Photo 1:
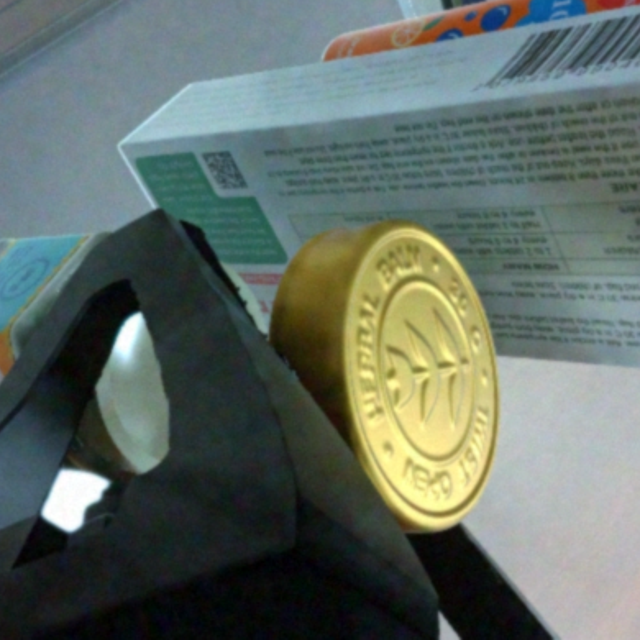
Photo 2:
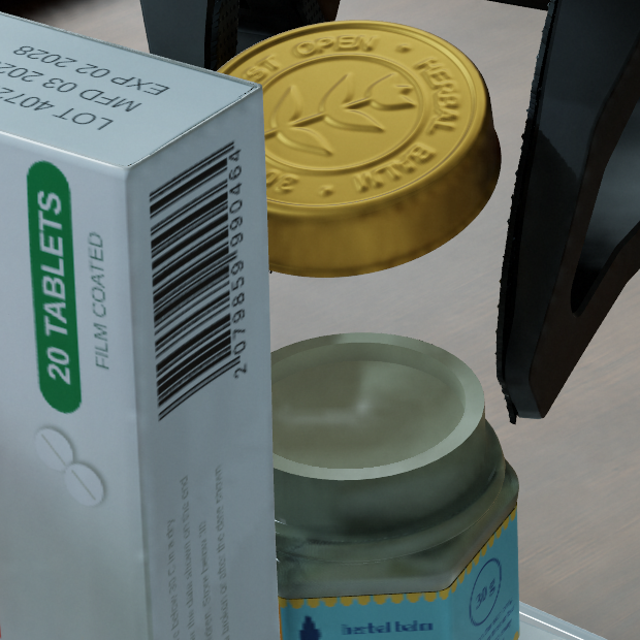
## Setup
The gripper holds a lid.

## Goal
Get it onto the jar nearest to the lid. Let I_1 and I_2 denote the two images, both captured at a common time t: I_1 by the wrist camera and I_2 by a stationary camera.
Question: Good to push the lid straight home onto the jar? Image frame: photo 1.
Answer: Not yet. Tilt the lid's back end 10° down in the image and 6° closer to the camera, pivoting on its leading end. Move the lid 0.8 mm farther from the camera. Then slide it straight on.
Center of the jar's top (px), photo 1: (189, 366)
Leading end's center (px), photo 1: (361, 380)
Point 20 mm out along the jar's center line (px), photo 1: (281, 373)
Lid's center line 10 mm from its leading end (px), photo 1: (428, 371)
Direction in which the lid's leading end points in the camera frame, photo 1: [-0.78, 0.16, 0.60]
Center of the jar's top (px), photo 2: (353, 403)
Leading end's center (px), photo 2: (346, 173)
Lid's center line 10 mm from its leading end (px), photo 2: (336, 114)
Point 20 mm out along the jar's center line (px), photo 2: (346, 277)
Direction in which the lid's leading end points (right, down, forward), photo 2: [0.12, 0.74, 0.67]
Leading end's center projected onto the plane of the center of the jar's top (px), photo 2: (359, 402)
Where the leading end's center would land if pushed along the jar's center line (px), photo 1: (185, 366)

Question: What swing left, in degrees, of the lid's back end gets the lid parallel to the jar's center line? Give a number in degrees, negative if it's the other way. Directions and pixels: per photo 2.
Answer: -5

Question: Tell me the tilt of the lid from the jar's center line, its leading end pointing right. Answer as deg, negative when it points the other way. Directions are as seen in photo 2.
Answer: 5

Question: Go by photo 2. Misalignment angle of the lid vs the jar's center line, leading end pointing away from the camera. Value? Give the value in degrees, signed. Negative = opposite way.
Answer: 11

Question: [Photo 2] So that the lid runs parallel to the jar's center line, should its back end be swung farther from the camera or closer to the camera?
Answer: Farther
